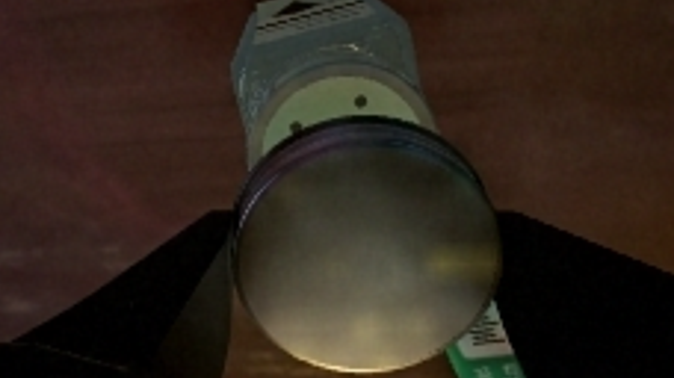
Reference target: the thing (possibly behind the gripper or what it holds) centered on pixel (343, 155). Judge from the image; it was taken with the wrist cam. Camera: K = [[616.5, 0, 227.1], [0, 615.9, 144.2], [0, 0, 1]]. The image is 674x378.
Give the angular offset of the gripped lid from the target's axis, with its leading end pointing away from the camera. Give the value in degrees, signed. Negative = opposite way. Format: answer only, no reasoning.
0
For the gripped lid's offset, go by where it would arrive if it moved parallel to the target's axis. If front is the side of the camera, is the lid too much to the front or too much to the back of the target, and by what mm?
Too much to the back, 6.9 mm.
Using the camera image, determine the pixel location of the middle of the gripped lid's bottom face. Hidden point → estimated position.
(357, 235)
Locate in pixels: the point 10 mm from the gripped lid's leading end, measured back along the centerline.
(364, 265)
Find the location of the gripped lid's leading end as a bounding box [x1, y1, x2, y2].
[230, 113, 490, 340]
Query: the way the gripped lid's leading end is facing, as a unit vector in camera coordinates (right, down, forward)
[0.08, -0.35, 0.93]
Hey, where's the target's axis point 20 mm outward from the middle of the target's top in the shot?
(354, 197)
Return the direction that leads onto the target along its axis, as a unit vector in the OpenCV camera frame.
[0.08, -0.35, 0.93]
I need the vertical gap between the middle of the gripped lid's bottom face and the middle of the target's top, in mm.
20.7 mm
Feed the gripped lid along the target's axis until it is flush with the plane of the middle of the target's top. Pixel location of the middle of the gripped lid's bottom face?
(346, 186)
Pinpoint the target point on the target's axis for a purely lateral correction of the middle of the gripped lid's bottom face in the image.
(354, 199)
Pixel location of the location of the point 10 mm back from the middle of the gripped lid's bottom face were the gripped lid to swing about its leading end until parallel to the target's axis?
(364, 265)
